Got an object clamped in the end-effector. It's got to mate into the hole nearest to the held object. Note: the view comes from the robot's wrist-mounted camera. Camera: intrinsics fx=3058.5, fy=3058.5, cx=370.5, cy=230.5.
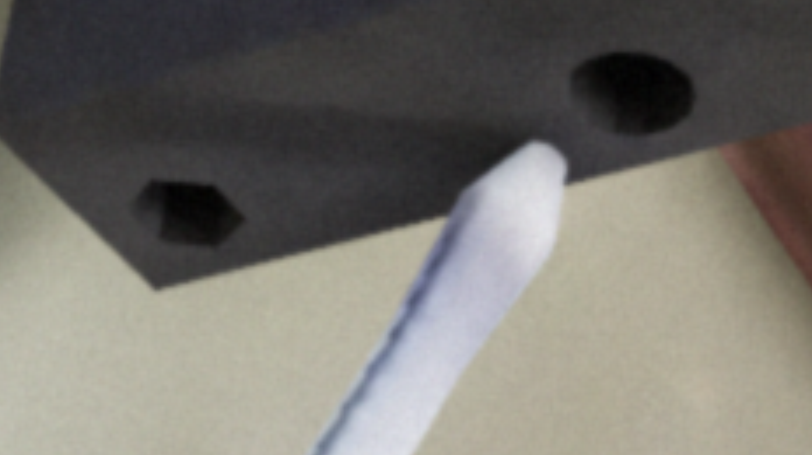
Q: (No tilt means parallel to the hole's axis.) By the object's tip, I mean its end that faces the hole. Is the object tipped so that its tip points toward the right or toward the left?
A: Its tip points toward the right.

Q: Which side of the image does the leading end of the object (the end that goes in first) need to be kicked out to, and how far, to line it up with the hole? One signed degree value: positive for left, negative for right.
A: 21°

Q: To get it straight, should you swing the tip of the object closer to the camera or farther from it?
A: closer

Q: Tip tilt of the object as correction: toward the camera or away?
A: As correction, the tip should be tilted 6° toward the camera.

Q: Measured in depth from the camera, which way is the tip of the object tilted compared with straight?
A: Away from the camera

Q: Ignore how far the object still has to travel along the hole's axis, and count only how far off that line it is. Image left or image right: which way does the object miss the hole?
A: Image left

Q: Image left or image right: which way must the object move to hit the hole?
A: Image right

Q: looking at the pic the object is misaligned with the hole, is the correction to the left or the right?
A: to the right

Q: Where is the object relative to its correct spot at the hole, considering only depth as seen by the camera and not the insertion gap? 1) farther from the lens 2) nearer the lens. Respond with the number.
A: 1

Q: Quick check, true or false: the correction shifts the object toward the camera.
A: True

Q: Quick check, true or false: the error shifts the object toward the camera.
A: False
